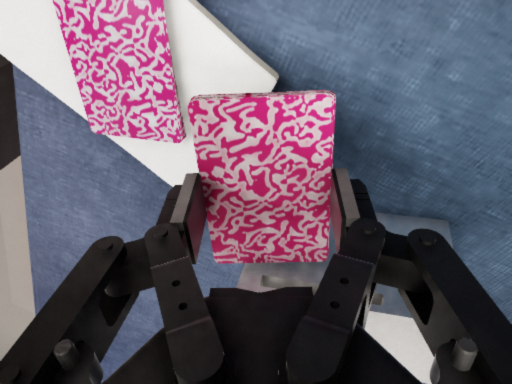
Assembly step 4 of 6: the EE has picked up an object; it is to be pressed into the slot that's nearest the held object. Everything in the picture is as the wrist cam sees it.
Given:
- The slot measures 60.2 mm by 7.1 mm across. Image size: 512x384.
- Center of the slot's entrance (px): [319, 289]
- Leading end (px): [270, 260]
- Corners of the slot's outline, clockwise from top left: [262, 275], [383, 294], [383, 306], [259, 285]
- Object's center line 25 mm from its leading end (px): [268, 221]
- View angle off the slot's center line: 39 degrees
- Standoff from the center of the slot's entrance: 7.0 mm
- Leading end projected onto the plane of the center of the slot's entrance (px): [271, 269]
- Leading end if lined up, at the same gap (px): [320, 280]
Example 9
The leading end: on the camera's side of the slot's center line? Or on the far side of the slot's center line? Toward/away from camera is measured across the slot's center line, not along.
Far side
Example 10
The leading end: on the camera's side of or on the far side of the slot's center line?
Far side
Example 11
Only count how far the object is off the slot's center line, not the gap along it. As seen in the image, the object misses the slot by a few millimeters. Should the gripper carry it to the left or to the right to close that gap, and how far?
To the right, 24.3 mm
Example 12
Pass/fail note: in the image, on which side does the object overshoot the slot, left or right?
Left
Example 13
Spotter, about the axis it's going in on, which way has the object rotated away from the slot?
Counterclockwise
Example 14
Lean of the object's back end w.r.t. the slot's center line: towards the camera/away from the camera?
Away
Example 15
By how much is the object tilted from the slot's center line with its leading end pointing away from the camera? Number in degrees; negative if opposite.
-4
